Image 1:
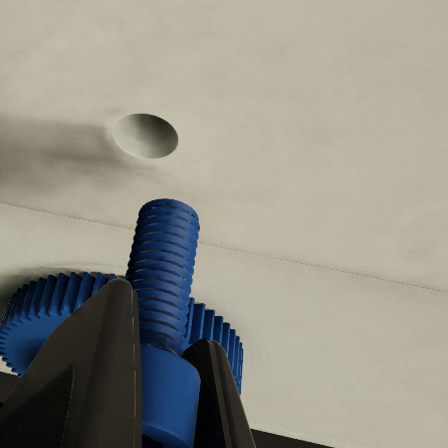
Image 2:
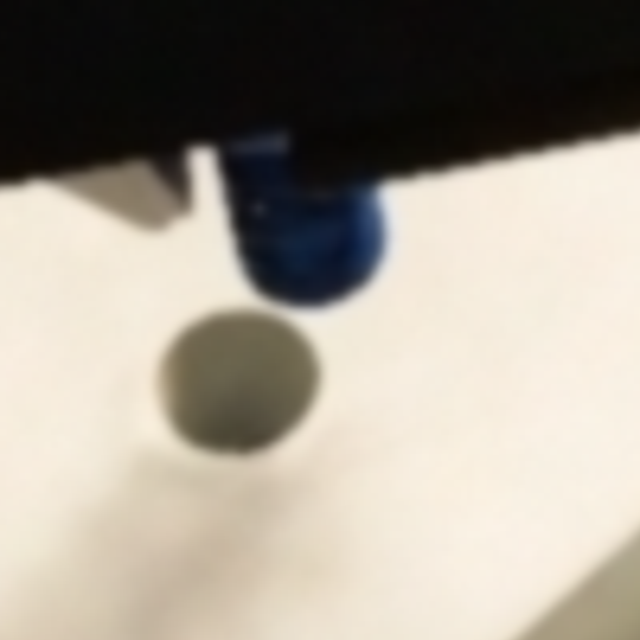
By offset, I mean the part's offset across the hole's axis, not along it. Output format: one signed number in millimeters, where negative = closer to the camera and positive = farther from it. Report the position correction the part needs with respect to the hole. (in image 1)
-2.6

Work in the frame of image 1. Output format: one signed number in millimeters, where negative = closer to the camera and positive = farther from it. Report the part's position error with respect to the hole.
2.6

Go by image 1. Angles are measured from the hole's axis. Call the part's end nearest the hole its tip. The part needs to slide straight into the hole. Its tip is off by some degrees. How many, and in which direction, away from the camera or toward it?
2 degrees, toward the camera.

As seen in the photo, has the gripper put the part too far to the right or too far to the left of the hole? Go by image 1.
It has put it too far to the right.
